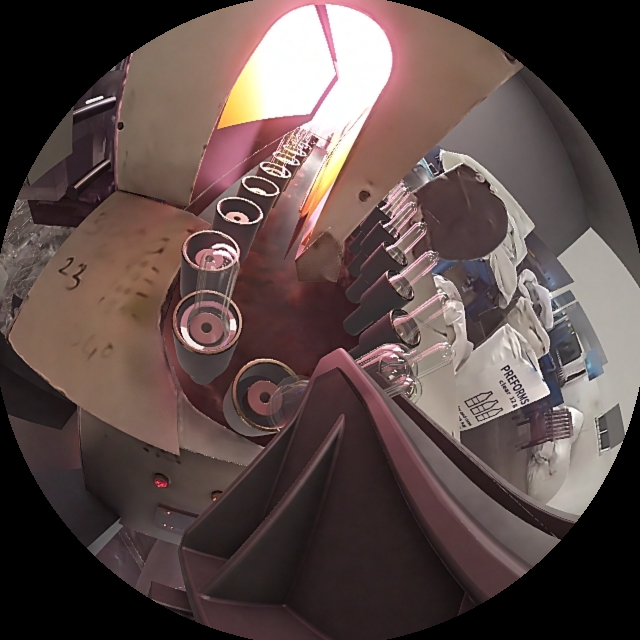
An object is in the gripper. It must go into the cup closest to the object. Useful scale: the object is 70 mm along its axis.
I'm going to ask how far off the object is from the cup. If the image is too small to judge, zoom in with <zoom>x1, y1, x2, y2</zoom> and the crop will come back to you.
<zoom>190, 250, 470, 530</zoom>
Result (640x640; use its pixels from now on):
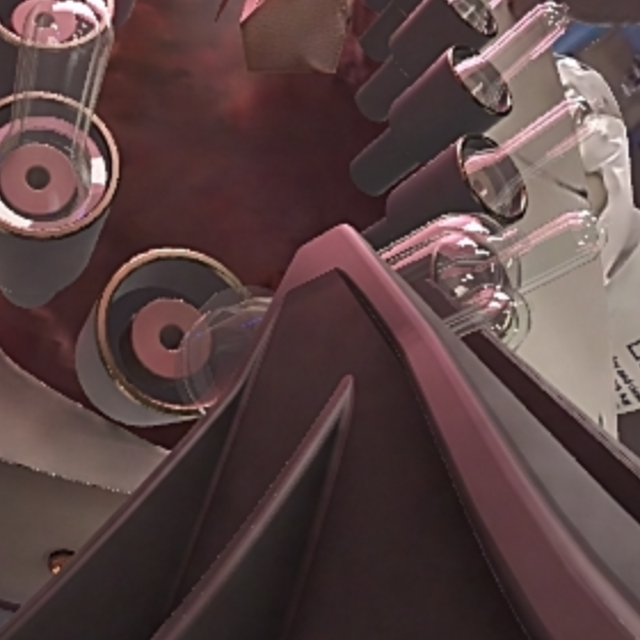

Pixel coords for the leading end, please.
(228, 375)

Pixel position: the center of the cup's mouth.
(183, 330)

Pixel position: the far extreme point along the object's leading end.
(268, 350)

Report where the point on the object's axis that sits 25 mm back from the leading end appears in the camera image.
(299, 346)

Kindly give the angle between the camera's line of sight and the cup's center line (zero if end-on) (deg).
21

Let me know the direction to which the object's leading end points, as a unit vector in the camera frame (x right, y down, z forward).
[-0.59, 0.51, 0.62]

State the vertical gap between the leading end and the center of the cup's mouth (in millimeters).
4.2

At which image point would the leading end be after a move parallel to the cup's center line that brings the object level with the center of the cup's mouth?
(221, 377)

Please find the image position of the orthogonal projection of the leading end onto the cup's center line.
(189, 325)

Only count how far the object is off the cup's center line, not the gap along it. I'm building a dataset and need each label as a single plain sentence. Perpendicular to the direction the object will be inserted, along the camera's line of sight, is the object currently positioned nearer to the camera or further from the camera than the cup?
It is positioned further from the camera.

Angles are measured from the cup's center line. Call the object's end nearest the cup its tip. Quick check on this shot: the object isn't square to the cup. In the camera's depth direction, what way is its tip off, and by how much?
Toward the camera, 9°
